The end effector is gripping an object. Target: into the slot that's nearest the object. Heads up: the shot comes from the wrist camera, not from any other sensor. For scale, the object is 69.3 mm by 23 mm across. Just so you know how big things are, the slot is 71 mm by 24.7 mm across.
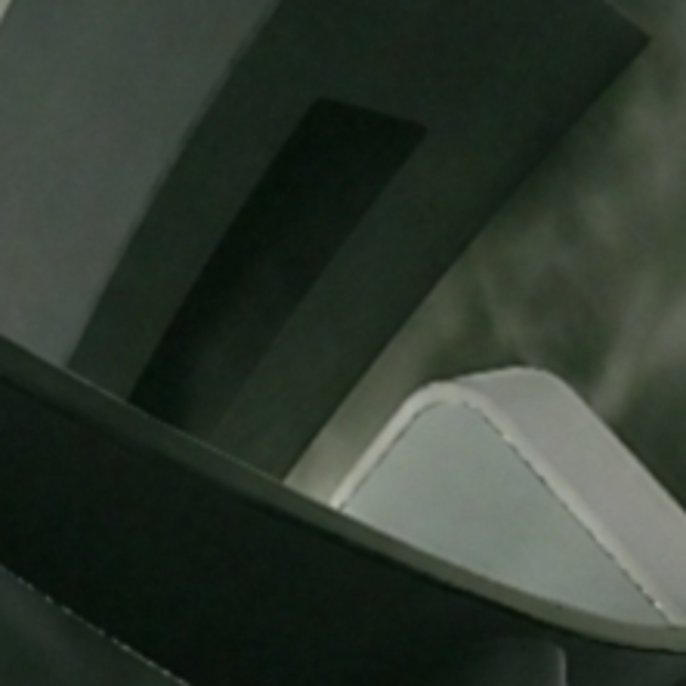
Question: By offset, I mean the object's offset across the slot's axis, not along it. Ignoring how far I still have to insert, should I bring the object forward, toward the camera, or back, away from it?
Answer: I should bring it forward.
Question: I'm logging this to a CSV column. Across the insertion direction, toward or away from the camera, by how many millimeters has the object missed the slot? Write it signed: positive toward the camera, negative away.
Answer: -20.0
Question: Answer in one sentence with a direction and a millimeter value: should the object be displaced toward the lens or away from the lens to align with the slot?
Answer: It should be displaced 20.0 mm toward the lens.
